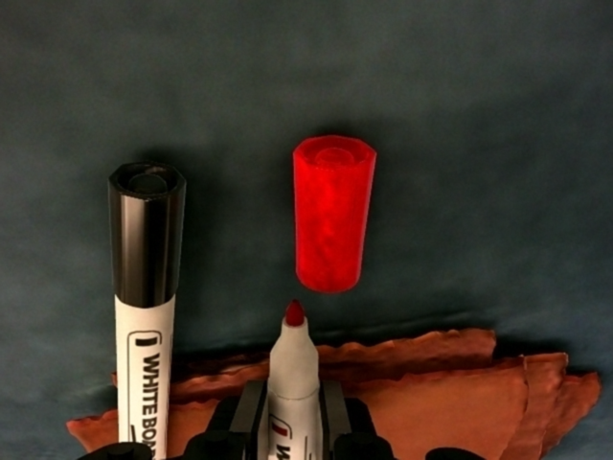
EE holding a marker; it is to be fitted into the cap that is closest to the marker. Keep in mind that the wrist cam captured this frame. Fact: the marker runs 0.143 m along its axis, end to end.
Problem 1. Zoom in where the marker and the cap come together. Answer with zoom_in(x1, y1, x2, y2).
zoom_in(210, 220, 400, 410)
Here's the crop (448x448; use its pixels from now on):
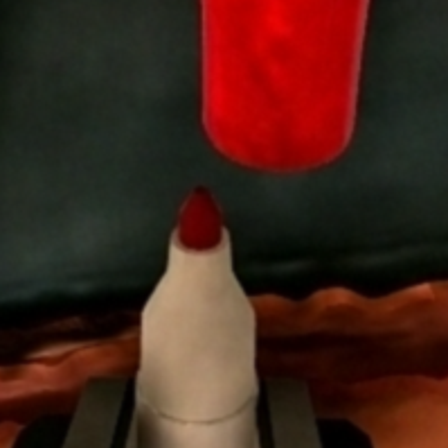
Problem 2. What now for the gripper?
Swing the marker's rear end 6.8 degrees away from the viewer, pivoting on its leading end. Shift the marker 8 mm to the right and 2 mm toward the viewer. Then push it straight in.
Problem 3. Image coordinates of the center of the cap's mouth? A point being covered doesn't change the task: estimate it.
[278, 124]
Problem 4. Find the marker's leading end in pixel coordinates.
[201, 190]
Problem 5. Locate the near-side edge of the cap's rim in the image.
[279, 166]
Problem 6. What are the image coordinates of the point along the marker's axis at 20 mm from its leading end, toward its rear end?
[198, 338]
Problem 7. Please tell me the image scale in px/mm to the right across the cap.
10.0
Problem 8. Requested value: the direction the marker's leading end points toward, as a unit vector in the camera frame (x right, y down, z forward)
[0.03, -0.90, -0.44]
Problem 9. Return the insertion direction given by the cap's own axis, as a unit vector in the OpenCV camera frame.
[0.02, -0.84, -0.54]
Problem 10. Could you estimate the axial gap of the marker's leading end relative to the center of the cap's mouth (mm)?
11
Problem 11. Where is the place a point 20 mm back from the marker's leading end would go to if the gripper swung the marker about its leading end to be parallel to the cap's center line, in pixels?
[199, 324]
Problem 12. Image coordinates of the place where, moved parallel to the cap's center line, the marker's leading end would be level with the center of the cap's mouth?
[202, 107]
